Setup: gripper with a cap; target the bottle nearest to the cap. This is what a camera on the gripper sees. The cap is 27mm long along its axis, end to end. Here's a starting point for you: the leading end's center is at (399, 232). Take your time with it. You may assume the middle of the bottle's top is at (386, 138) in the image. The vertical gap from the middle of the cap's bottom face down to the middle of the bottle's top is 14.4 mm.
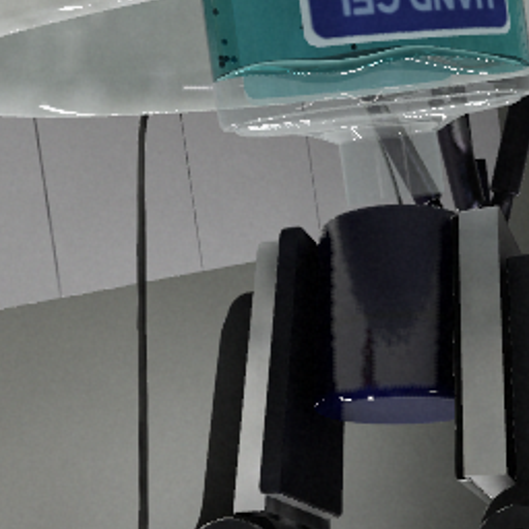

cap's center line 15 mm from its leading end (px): (400, 330)
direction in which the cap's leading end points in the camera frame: [-0.02, -0.92, 0.39]
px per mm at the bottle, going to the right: 6.6
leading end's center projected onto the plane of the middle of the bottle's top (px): (386, 137)
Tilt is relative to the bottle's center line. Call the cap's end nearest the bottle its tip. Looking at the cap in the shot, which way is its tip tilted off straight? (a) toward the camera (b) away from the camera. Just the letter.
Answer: b
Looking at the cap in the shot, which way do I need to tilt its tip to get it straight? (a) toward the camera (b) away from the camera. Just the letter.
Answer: a
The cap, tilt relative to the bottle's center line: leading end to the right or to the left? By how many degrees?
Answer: right, 7°
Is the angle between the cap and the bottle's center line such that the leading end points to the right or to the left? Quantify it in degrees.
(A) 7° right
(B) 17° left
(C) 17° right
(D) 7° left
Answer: A
